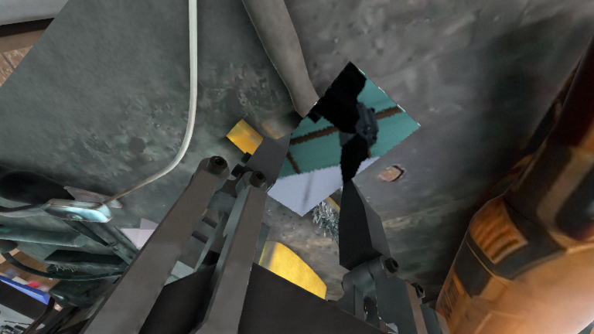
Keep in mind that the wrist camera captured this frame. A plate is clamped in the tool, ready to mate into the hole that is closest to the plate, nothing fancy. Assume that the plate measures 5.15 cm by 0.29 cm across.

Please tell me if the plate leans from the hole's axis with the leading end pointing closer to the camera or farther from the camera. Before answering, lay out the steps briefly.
If it were straight, the plate would be seen about 51° from end-on
It's seen about 44° from end-on
Its tail end leans 51 - 44 = 7° closer to the camera, so its leading end points farther from the camera
=> farther
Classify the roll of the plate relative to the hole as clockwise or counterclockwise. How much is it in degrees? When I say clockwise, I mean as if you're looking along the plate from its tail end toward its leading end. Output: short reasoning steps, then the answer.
Across its leading end, its midline runs from [252, 183] to [301, 215]
Matched to the hole, that would run from [252, 183] to [301, 215]
So it's rolled about 0°
=> 0°
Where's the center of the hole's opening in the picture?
[215, 245]
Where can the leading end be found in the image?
[277, 199]
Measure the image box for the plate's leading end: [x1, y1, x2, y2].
[251, 182, 302, 216]
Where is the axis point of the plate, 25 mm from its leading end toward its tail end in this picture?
[294, 183]
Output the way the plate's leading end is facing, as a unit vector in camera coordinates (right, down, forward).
[-0.57, 0.59, 0.57]
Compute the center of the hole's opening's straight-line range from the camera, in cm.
24.8 cm
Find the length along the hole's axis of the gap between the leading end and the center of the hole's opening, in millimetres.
109.8
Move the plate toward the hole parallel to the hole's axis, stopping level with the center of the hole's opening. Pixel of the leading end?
[216, 247]
